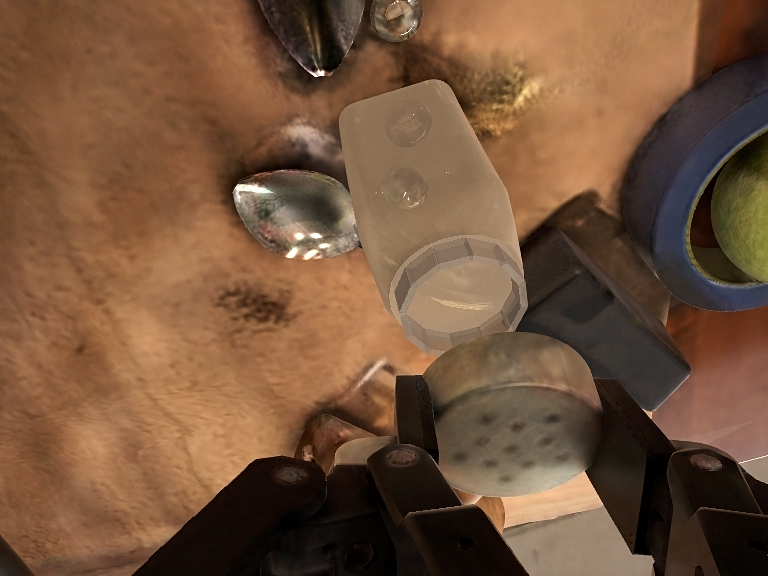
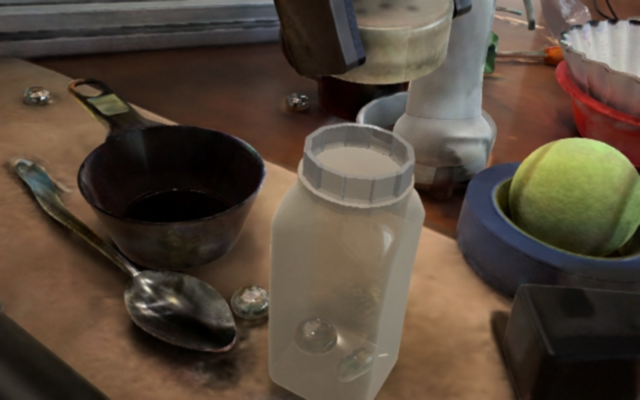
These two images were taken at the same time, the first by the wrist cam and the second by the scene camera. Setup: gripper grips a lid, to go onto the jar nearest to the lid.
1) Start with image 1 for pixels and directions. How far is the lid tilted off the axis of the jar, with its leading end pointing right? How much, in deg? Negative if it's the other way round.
+7
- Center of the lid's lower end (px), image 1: (502, 392)
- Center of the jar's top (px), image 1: (464, 309)
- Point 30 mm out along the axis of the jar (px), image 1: (493, 389)
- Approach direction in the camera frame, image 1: [-0.14, -0.61, 0.78]
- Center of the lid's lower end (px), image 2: (374, 49)
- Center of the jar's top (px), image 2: (359, 148)
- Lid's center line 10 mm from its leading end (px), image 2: (376, 16)
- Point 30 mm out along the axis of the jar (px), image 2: (371, 57)
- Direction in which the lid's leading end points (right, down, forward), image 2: [0.00, 0.75, 0.66]
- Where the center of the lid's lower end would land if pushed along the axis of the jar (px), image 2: (361, 146)
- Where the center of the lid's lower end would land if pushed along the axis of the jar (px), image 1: (470, 307)
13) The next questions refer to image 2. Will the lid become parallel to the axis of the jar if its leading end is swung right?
No
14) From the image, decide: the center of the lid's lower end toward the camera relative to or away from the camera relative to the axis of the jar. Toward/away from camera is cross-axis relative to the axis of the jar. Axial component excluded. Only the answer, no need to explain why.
Away
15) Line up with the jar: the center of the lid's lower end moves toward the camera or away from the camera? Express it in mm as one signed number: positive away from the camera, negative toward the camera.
-1.7
